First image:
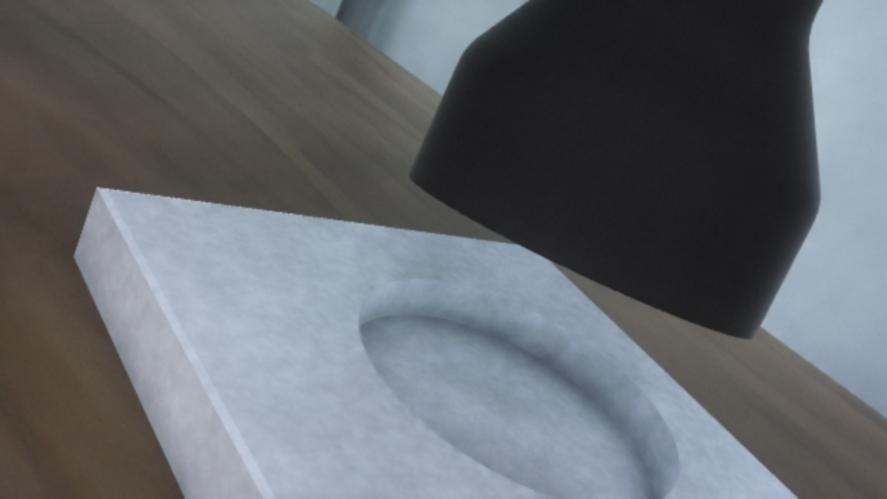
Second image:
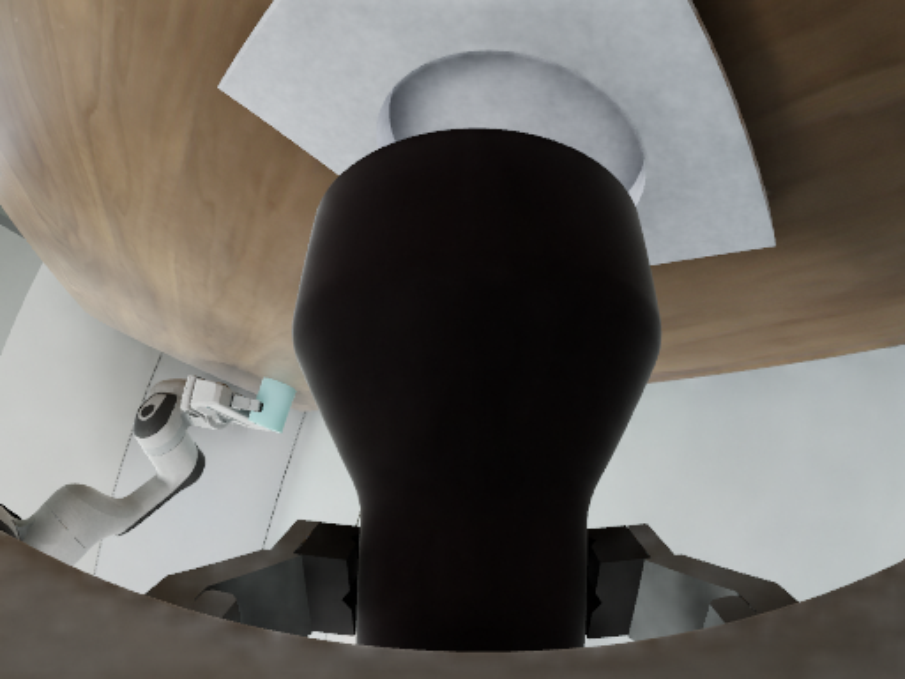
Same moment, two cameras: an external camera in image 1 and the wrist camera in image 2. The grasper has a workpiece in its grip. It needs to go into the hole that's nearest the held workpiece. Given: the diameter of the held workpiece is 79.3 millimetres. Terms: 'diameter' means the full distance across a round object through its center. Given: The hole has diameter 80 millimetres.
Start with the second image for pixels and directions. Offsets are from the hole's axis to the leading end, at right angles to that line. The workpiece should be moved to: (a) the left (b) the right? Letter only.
b
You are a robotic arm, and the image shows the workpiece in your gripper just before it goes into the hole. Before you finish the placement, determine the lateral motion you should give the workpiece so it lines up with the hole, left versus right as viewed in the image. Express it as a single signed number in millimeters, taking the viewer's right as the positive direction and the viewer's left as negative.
+1 mm
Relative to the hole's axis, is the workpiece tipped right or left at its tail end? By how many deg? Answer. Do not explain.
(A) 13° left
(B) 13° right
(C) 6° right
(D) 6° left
B
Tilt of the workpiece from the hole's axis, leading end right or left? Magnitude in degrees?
13° left
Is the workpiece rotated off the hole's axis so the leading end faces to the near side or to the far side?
far side
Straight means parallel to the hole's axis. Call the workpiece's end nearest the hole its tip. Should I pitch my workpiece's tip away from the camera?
No.
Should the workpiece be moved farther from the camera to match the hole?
Yes
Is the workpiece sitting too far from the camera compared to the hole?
No
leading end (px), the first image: (577, 252)
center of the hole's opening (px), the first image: (521, 379)
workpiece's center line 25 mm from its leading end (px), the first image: (629, 144)
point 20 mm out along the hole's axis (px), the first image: (563, 308)
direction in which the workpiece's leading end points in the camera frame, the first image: [-0.41, 0.90, 0.14]
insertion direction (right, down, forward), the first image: [-0.42, 0.83, 0.36]
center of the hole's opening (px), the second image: (506, 168)
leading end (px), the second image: (477, 252)
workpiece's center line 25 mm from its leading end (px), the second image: (476, 347)
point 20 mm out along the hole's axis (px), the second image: (491, 220)
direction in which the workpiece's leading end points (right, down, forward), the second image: [0.03, -0.92, 0.39]
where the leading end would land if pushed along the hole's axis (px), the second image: (504, 159)
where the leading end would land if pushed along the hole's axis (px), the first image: (507, 375)
